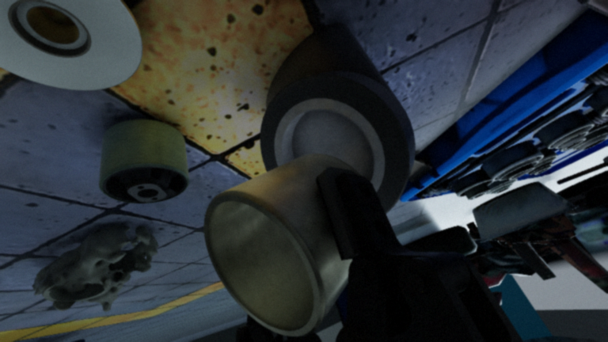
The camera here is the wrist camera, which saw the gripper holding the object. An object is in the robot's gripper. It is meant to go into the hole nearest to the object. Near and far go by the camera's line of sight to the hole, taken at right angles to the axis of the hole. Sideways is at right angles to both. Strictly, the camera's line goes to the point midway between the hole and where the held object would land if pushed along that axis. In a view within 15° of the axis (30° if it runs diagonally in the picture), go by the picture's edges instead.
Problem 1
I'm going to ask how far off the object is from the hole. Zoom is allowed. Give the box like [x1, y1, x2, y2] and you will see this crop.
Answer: [180, 42, 480, 342]
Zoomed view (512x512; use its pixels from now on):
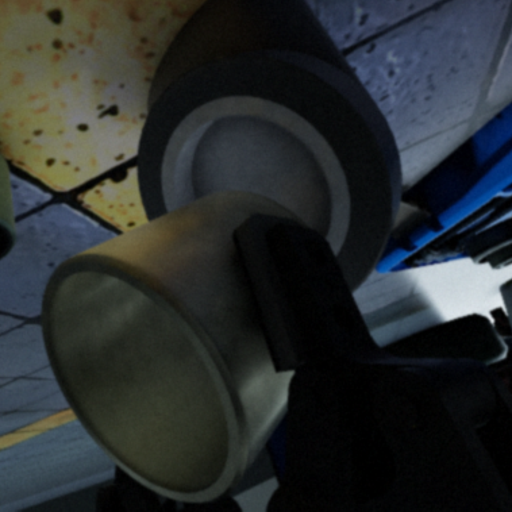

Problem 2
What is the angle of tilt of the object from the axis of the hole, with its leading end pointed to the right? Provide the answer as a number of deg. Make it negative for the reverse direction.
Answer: 7

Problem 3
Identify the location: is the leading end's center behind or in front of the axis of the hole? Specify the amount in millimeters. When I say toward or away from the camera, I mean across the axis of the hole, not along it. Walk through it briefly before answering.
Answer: Leading end at (247, 283), hole at (245, 200)
Gap along the axis ≈ 28.7 mm
Pushed straight in, it lands at (277, 247)
Its miss has a component of 11.6 px away from the viewer
Scale that way ≈ 2.03 px/mm
Offset = 11.6 / 2.03 = 5.7 mm
Answer: behind, 5.7 mm

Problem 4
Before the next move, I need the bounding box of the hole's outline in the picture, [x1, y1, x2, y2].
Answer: [173, 114, 331, 276]

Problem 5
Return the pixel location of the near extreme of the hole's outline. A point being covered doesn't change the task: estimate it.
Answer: (300, 139)

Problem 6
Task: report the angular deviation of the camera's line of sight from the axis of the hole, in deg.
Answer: 33 deg

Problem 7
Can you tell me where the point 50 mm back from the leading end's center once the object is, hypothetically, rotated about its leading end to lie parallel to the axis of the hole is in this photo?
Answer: (169, 378)

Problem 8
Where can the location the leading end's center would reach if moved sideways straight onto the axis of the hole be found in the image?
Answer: (211, 229)
